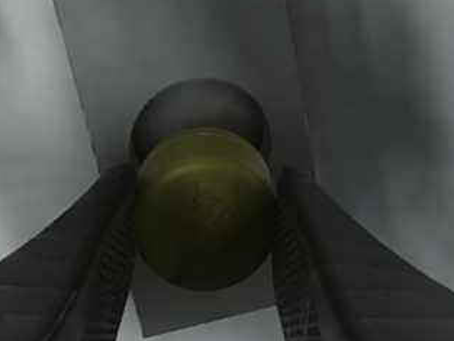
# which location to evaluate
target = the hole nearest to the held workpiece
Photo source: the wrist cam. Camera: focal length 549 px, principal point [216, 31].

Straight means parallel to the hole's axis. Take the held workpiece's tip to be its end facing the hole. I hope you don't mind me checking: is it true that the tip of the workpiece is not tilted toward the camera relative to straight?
Yes

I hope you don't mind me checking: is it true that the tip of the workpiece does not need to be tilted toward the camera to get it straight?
No

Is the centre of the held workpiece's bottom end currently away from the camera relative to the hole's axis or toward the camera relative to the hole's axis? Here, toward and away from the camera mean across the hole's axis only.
away

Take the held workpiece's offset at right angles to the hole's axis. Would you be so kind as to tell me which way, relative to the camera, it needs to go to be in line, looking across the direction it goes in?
Toward the camera

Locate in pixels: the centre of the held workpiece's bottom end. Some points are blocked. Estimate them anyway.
[204, 190]

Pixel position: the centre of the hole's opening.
[201, 146]

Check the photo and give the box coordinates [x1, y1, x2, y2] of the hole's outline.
[129, 77, 271, 211]

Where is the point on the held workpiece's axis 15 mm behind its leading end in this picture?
[205, 224]

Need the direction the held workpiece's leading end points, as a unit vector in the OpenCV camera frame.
[-0.04, -0.18, 0.98]

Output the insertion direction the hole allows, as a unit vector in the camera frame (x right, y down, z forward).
[-0.10, -0.20, 0.97]

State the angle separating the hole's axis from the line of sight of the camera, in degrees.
24°

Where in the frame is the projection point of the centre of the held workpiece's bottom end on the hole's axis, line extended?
[203, 158]

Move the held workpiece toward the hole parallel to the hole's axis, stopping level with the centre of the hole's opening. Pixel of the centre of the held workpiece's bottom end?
[201, 177]
